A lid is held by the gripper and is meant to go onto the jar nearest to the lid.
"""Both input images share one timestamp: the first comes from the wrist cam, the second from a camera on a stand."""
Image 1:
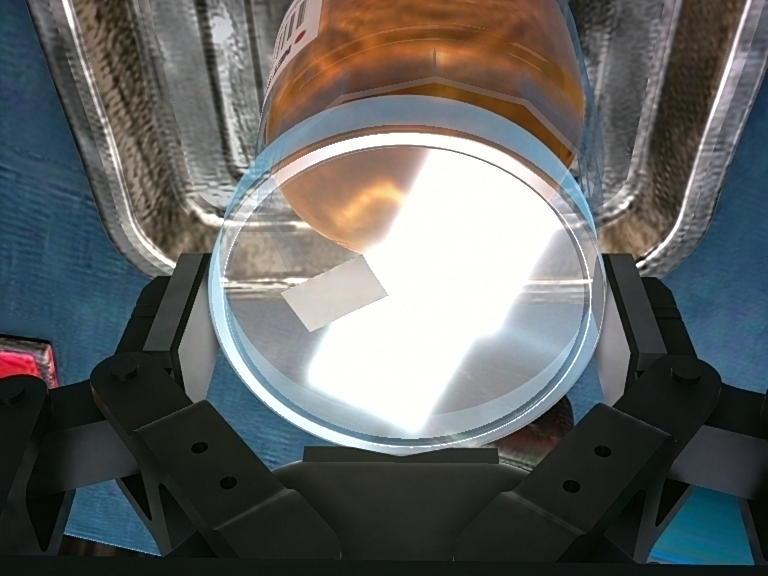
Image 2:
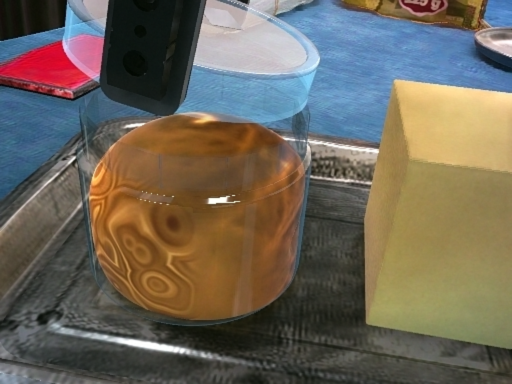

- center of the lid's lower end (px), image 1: (407, 273)
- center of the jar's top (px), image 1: (427, 221)
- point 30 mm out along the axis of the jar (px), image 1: (428, 317)
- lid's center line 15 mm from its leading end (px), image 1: (405, 312)
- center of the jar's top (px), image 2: (196, 107)
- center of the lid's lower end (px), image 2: (191, 62)
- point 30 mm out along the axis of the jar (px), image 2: (196, 19)
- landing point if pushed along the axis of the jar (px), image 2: (191, 101)
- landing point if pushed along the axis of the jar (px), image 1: (407, 230)
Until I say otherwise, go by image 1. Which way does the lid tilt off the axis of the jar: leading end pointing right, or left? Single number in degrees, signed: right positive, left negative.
1
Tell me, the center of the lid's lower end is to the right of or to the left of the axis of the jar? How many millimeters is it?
left, 5 mm
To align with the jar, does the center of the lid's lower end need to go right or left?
right
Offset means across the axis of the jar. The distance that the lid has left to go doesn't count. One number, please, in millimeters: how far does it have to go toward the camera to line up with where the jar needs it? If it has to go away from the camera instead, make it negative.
+3 mm
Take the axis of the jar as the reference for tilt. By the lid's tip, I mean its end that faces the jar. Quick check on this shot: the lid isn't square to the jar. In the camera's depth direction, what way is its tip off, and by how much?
Away from the camera, 12°
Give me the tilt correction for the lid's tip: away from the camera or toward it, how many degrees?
Toward the camera, 12°
